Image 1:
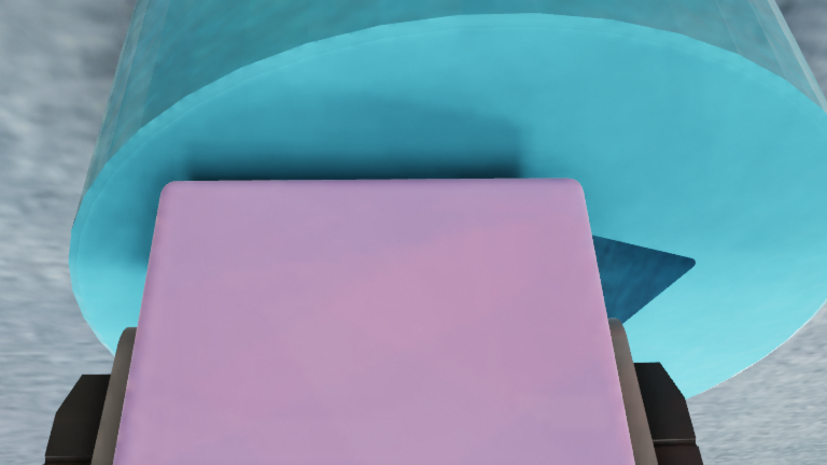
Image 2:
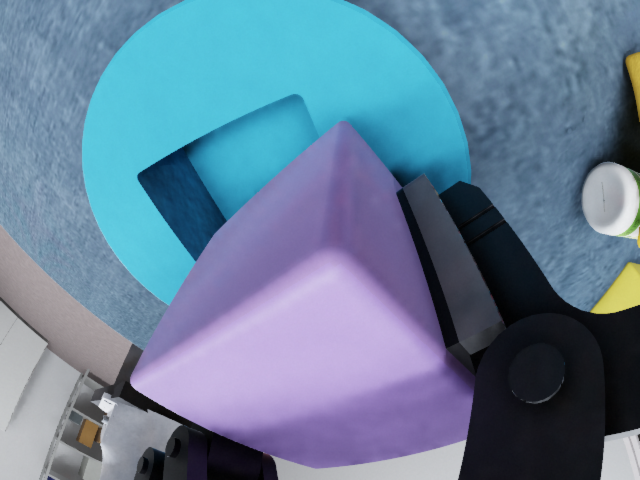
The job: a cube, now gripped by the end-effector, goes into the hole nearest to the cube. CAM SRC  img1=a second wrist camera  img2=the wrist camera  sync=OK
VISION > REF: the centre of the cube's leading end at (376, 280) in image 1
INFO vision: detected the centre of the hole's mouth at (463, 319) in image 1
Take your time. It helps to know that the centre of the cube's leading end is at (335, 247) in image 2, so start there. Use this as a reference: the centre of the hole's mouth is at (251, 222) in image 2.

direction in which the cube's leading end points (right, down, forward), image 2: [0.09, -0.56, 0.82]

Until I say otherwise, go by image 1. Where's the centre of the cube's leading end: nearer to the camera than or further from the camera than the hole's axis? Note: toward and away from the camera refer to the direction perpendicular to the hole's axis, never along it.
nearer

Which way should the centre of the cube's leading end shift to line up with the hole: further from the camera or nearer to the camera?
further

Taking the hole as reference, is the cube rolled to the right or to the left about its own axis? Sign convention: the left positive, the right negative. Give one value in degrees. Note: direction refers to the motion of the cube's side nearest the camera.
21.0

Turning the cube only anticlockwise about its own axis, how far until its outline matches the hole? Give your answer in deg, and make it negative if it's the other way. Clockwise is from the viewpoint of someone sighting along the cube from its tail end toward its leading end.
-21.0
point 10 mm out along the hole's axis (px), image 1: (468, 372)
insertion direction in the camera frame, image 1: [-0.04, -0.80, 0.59]
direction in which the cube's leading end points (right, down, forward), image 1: [-0.03, -0.84, 0.54]
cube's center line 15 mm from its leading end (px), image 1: (377, 376)

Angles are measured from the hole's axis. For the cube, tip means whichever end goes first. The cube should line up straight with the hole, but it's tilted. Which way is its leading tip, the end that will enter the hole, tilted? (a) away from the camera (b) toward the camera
b

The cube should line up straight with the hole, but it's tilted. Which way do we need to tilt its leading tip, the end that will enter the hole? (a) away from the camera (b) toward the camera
a
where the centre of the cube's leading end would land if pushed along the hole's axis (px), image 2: (335, 237)
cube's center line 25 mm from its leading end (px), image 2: (330, 314)

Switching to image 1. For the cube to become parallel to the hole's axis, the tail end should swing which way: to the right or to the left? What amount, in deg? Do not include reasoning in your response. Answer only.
right, 0.7°
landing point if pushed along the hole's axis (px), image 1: (375, 255)

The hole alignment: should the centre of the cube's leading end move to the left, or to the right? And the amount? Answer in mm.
right, 14 mm
